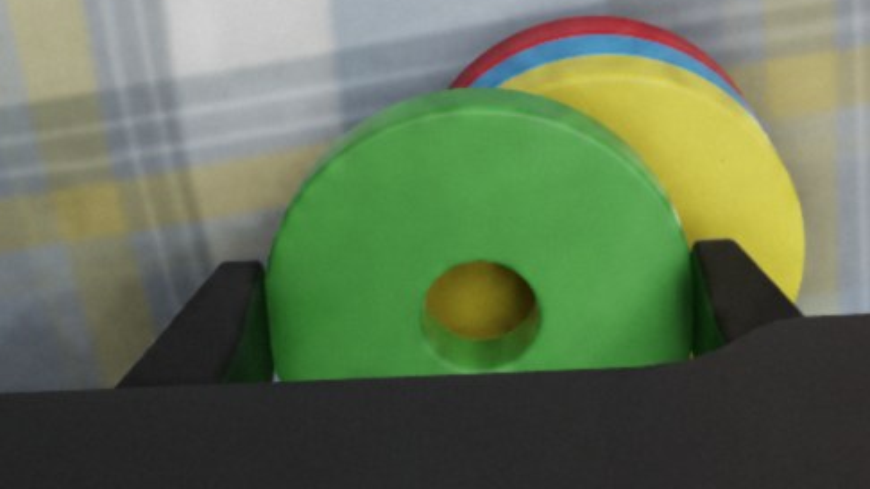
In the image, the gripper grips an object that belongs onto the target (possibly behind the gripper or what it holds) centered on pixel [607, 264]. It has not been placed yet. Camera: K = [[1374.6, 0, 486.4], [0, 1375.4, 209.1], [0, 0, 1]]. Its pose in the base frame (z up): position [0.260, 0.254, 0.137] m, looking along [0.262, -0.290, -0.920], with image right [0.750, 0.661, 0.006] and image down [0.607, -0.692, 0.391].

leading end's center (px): (480, 286)
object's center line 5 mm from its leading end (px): (480, 305)
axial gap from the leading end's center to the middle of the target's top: 6.6 mm
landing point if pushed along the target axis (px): (480, 260)
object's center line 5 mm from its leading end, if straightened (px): (480, 308)
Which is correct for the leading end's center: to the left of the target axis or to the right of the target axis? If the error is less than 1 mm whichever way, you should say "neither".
left
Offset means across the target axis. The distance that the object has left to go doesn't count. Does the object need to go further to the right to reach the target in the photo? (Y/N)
Y
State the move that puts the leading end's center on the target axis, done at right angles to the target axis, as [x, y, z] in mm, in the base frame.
[10.9, 8.8, 0.0]
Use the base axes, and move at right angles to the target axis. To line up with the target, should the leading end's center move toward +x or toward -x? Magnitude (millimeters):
10.9 mm +x
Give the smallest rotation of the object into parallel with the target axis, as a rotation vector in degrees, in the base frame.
[2, 2, 0]
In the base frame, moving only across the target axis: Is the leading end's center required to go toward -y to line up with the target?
no
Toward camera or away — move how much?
2.1 mm away from the camera.
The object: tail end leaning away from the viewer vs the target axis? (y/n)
no
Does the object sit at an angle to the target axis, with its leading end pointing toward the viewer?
no
